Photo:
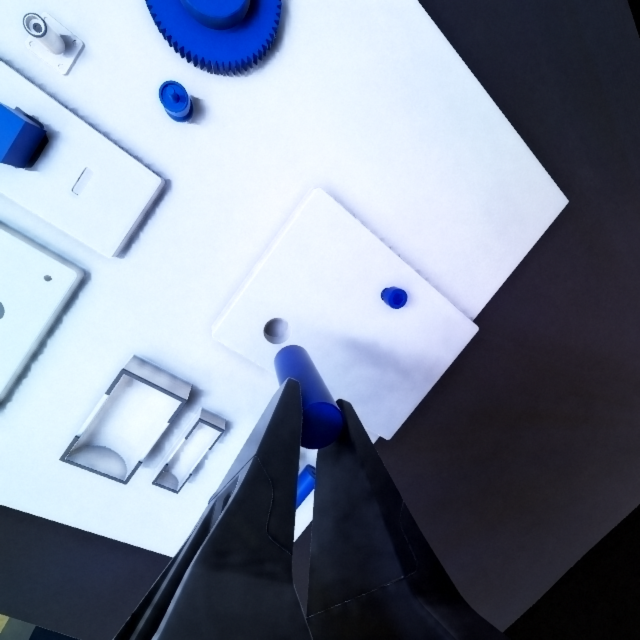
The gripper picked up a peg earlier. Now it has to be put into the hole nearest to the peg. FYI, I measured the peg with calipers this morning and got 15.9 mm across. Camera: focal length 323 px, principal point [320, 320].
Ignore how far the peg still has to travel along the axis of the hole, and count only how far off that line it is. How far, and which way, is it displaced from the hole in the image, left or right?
1.8 mm right

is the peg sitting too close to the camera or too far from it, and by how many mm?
too close to the camera, 4.7 mm

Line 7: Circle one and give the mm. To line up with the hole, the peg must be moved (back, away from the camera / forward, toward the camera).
Back, away from the camera, 4.7 mm

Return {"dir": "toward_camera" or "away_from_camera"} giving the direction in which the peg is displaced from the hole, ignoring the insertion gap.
{"dir": "toward_camera"}
